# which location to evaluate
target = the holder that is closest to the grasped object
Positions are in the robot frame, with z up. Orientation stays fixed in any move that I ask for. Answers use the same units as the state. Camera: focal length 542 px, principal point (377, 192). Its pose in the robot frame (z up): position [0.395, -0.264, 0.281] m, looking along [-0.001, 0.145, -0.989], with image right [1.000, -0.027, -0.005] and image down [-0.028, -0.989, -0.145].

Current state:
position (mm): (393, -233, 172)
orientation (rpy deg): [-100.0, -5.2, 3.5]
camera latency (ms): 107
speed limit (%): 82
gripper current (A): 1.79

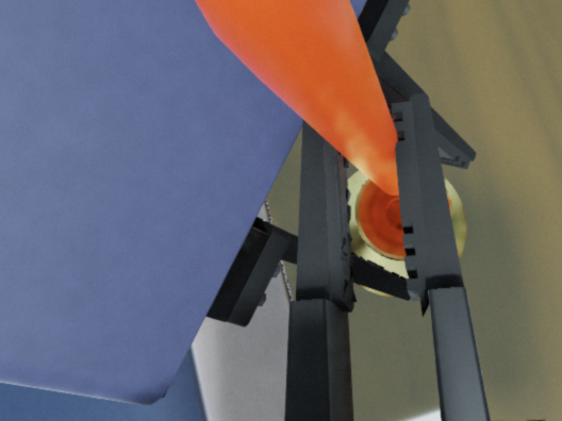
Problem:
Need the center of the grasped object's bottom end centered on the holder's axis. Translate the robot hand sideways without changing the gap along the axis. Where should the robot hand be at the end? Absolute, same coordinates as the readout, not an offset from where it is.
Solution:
(396, -244, 172)
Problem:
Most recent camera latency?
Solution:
107 ms
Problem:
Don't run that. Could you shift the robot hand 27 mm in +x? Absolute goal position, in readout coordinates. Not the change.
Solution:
(420, -233, 172)
